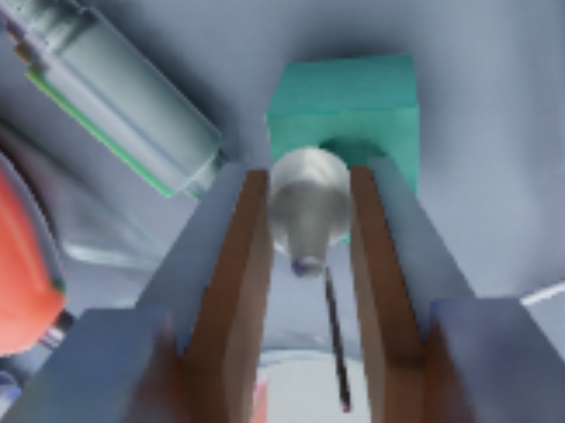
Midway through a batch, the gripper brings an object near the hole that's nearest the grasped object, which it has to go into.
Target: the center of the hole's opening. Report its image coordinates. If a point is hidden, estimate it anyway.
[348, 174]
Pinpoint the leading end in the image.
[310, 183]
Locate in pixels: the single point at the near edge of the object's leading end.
[315, 147]
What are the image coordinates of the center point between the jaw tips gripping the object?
[310, 210]
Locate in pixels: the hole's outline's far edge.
[341, 209]
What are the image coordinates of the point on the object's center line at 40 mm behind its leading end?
[302, 404]
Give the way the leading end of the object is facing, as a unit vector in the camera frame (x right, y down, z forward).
[0.02, -0.64, 0.77]
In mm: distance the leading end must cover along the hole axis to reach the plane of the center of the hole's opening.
15 mm
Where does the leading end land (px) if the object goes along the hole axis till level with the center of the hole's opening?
[319, 140]
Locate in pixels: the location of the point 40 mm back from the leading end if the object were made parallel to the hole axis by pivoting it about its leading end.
[262, 395]
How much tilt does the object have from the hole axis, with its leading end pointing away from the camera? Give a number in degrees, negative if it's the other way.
-0.9
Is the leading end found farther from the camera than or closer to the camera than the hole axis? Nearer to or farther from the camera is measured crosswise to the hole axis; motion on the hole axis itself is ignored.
Closer
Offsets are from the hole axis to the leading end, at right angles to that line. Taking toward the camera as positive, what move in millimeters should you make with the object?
-6 mm
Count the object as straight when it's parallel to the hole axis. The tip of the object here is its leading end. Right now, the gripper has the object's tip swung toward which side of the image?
Left
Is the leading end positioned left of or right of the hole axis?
Left
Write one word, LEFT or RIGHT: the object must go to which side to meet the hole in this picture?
RIGHT
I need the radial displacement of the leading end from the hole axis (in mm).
9 mm
